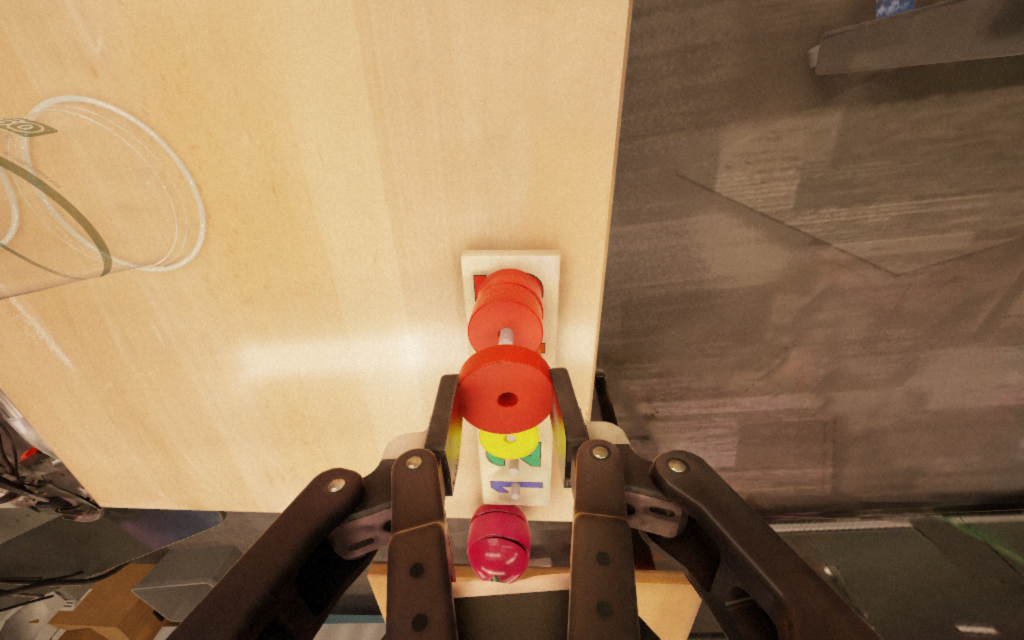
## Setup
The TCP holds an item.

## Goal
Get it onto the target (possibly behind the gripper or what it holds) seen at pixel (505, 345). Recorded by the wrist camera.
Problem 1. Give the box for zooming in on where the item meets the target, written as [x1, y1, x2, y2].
[430, 280, 590, 440]
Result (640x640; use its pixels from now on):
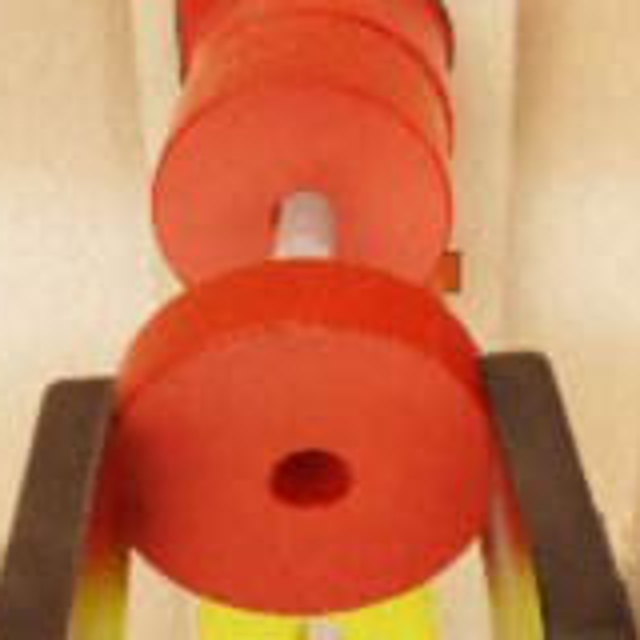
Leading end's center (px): (301, 407)
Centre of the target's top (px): (302, 262)
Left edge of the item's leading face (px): (111, 398)
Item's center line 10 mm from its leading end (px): (303, 480)
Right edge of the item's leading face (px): (488, 416)
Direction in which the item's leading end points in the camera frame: [-0.03, -0.53, 0.85]
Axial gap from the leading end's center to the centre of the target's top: 30.2 mm
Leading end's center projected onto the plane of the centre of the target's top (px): (318, 243)
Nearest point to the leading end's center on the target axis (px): (283, 427)
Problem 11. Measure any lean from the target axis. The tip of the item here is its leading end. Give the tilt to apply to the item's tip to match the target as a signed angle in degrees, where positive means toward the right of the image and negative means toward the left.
+5°
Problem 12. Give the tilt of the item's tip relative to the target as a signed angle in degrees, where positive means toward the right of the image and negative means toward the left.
-5°
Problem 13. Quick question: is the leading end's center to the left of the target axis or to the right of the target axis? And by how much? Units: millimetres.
Right, 1.6 mm
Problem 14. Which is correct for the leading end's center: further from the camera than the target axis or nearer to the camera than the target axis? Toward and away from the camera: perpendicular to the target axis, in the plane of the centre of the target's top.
Nearer
